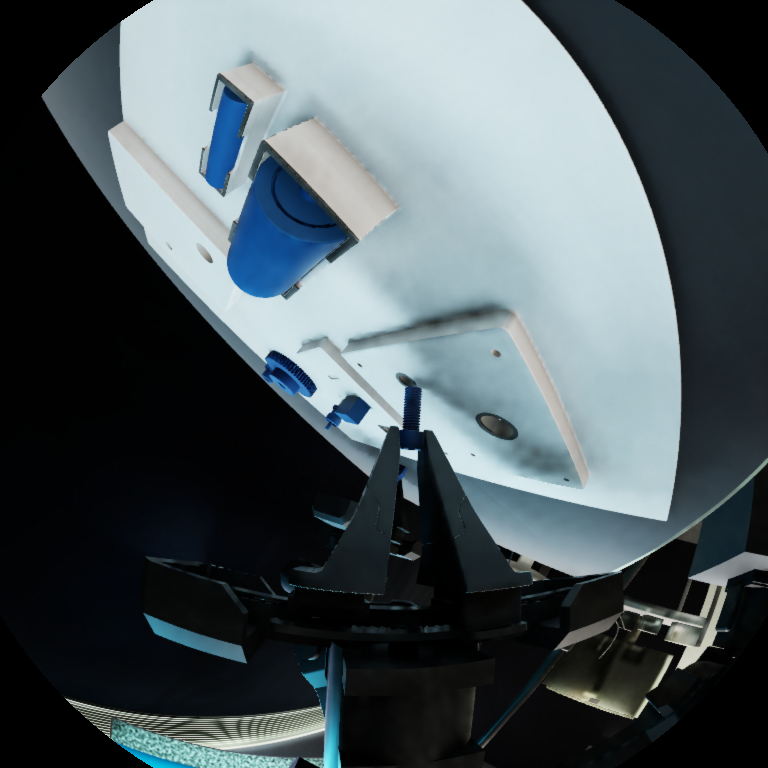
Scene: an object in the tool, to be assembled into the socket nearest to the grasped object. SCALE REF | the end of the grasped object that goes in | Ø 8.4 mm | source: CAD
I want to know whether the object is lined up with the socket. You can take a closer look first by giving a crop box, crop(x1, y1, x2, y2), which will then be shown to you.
crop(340, 340, 460, 460)
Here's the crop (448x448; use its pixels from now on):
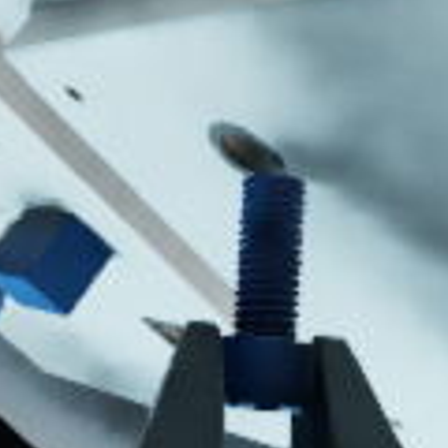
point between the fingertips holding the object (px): (269, 338)
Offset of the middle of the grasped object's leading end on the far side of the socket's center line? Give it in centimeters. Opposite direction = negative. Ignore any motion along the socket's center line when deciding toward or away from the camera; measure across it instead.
-0.67
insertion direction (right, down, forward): [0.55, -0.76, 0.36]
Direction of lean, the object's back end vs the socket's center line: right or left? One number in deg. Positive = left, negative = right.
-28.6
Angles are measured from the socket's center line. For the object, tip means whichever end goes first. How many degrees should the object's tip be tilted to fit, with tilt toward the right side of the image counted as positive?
28.6°
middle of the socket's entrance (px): (247, 154)
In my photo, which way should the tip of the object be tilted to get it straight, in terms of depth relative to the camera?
Away from the camera
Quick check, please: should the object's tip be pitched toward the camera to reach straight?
No
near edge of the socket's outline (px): (255, 143)
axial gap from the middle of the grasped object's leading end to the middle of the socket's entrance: 0.40 cm
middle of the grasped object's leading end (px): (275, 182)
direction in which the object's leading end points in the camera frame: [0.09, -0.96, 0.26]
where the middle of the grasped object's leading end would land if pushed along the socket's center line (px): (291, 158)
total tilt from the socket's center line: 29.2 degrees
